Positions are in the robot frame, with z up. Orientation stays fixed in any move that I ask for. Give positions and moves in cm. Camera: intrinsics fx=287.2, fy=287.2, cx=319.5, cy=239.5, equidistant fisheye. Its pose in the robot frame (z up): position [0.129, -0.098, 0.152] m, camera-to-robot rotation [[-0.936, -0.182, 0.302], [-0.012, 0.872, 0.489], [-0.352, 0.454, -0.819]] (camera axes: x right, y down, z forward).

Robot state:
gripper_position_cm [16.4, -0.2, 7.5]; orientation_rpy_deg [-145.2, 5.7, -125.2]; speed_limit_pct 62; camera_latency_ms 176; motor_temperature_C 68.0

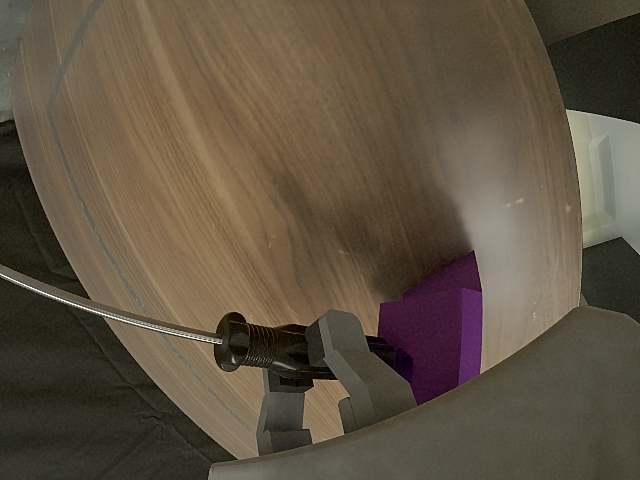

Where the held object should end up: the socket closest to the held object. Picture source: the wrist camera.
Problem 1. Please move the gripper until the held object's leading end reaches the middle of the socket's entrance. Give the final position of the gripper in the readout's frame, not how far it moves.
[15.5, -0.4, 8.2]
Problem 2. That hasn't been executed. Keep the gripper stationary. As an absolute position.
[16.4, -0.2, 7.5]
